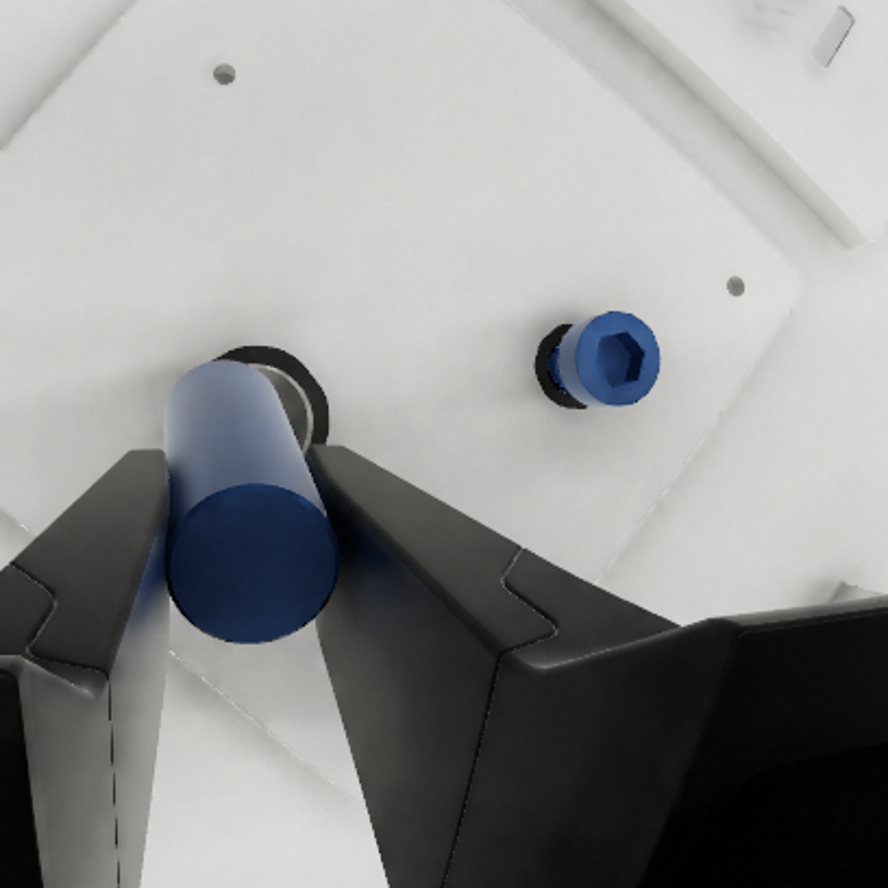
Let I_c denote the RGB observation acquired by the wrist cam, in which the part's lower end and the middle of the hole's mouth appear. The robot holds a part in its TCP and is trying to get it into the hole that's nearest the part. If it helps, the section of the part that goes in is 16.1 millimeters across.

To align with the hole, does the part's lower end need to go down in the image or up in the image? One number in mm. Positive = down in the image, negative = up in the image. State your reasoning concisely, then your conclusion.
Leading end at (223, 416), hole at (254, 423)
Gap along the axis ≈ 8.5 mm
Pushed straight in, it lands at (222, 416)
Its miss has a component of 6.4 px up in the image
Scale that way ≈ 6.93 px/mm
Offset = 6.4 / 6.93 = 0.9 mm
=> +0.9

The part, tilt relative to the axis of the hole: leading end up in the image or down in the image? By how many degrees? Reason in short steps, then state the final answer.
Leading end at (223, 416)
30 mm back along its center line: (238, 491)
If it were straight, that would be at (227, 415)
The difference has a component of 76.3 px down in the image
At about 9.32 px/mm, that's 76.3 / 9.32 = 8.2 mm
Its back end leans asin(8.2 / 30) = 16° that way, so its leading end points up in the image
=> 16 deg up

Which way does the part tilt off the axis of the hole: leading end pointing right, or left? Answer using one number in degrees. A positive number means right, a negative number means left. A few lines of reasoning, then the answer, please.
Leading end at (223, 416)
30 mm back along its center line: (238, 491)
If it were straight, that would be at (227, 415)
The difference has a component of 10.8 px right
At about 9.31 px/mm, that's 10.8 / 9.31 = 1.2 mm
Its back end leans asin(1.2 / 30) = 2° that way, so its leading end points left
=> -2
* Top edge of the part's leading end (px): (223, 359)
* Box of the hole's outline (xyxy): [195, 363, 313, 482]
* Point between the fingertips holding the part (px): (221, 493)
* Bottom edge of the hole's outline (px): (254, 482)
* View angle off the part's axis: 16 deg
